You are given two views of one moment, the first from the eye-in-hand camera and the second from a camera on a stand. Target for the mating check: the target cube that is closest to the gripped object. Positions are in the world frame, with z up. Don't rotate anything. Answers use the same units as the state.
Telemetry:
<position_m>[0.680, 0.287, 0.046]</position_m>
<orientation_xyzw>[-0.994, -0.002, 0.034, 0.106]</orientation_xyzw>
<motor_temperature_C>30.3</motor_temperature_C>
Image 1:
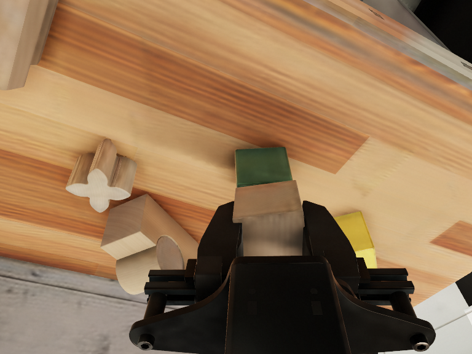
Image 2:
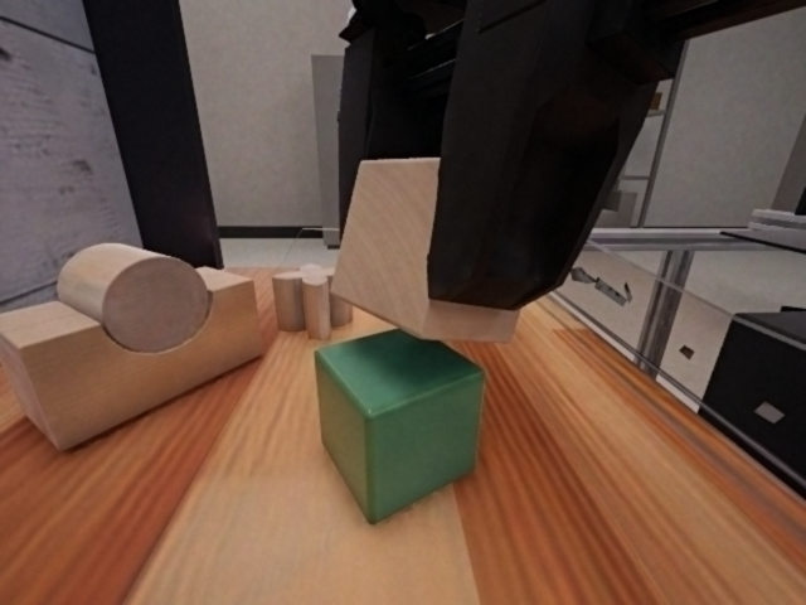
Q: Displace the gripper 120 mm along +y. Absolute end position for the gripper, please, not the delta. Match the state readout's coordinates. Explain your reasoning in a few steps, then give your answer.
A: Now at [0.680, 0.287, 0.046]
Move by [0.000, 0.120, 0.000]
x: 0.680 + 0.000 = 0.680
y: 0.287 + 0.120 = 0.407
z: 0.046 + 0.000 = 0.046
So: [0.680, 0.407, 0.046]
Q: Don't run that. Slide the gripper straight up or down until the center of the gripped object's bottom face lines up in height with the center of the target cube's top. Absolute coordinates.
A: [0.680, 0.287, 0.037]
